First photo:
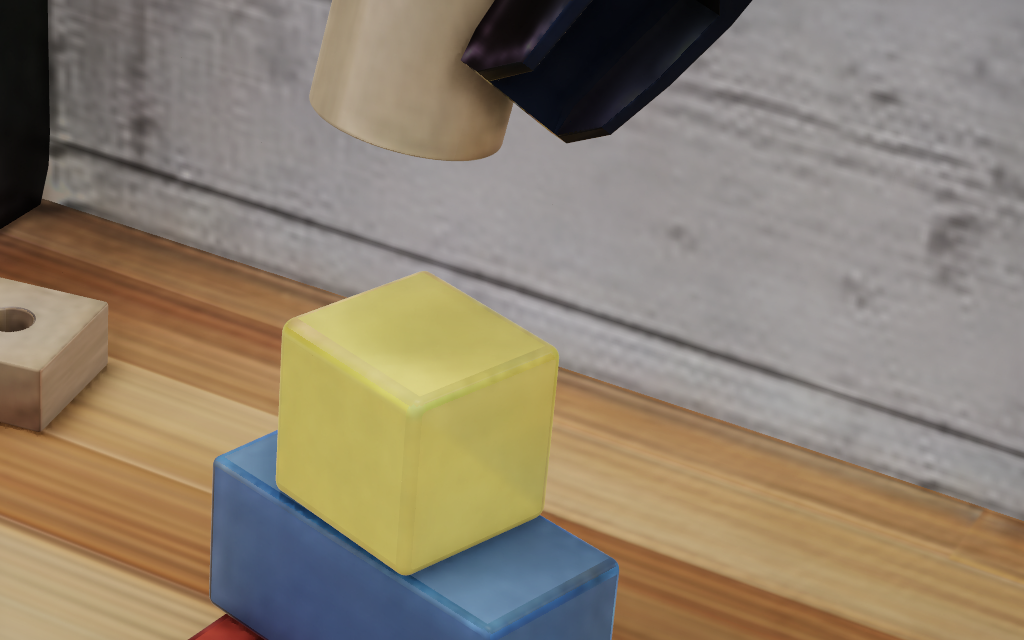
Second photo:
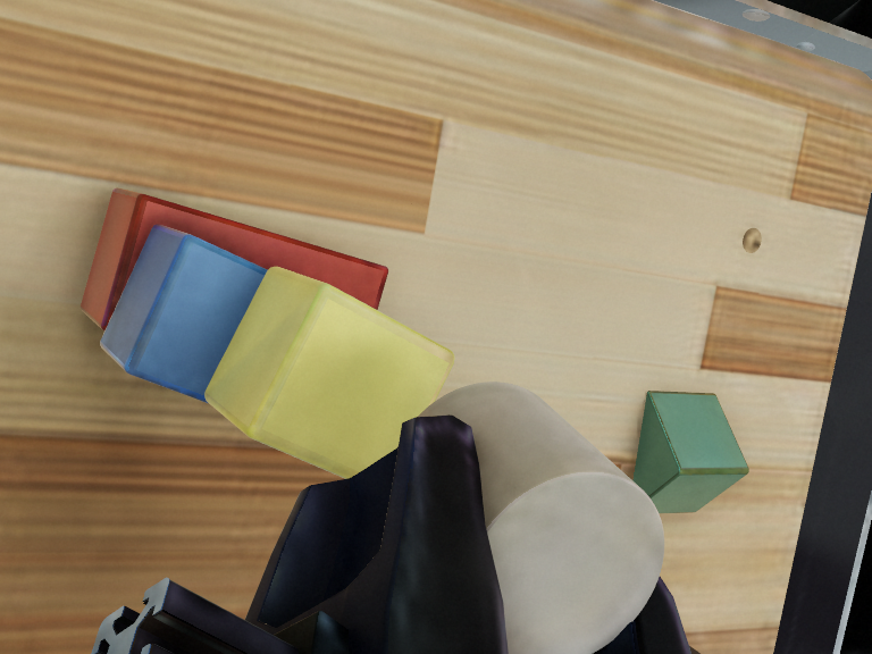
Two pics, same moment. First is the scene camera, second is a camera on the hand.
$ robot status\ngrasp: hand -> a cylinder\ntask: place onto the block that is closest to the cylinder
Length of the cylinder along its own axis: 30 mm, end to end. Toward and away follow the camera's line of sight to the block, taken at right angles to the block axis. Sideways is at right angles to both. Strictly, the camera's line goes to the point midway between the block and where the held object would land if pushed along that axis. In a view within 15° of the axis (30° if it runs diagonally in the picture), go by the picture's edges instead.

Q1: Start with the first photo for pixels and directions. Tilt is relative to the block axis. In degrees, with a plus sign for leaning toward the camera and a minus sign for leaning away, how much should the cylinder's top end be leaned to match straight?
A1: +6°
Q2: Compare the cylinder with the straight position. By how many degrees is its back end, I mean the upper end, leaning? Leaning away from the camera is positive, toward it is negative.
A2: +6°
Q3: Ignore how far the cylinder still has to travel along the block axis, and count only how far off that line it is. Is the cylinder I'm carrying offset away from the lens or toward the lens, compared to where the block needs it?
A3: It's offset away from the lens.
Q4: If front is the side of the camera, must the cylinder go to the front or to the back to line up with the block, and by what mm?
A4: To the front, 6.5 mm.
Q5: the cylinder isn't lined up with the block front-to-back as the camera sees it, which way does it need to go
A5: forward, toward the camera
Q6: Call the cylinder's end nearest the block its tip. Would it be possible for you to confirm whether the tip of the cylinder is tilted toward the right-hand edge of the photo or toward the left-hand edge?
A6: It is tilted toward the left-hand edge.
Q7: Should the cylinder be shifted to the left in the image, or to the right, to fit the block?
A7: It should be shifted to the right.
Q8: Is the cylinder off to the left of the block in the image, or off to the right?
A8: It's off to the left.
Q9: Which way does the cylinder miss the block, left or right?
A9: left
